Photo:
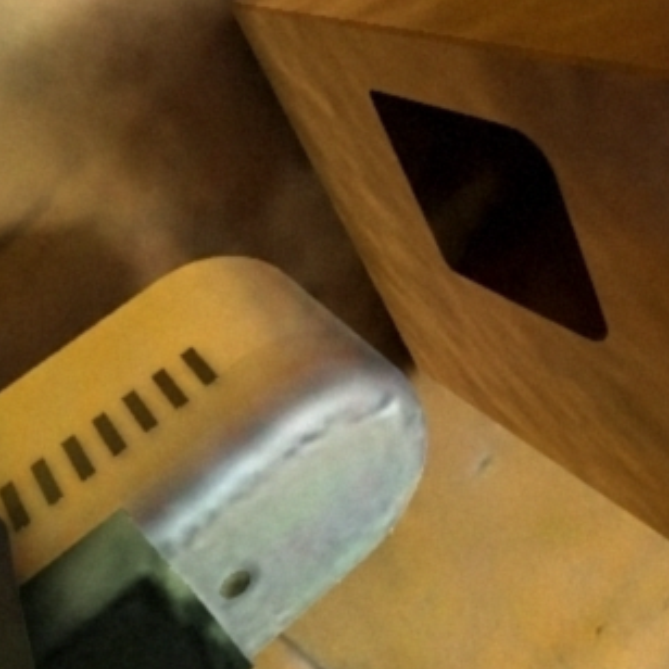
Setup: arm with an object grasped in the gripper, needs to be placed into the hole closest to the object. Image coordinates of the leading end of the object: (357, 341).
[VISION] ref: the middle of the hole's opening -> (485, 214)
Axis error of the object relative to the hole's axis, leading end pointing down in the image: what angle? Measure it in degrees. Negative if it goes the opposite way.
1

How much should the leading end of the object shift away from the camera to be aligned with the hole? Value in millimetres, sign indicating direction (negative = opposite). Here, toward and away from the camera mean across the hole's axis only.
-2

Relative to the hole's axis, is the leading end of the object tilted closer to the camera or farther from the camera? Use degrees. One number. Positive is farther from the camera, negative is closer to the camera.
-1

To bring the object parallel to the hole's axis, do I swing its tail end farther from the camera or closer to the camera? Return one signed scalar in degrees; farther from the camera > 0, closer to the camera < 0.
-1

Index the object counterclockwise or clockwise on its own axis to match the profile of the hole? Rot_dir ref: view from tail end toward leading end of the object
Counterclockwise
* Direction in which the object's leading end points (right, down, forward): [0.77, -0.57, 0.28]
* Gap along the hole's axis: 18 mm
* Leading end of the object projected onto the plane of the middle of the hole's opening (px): (489, 231)
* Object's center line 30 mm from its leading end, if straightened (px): (94, 559)
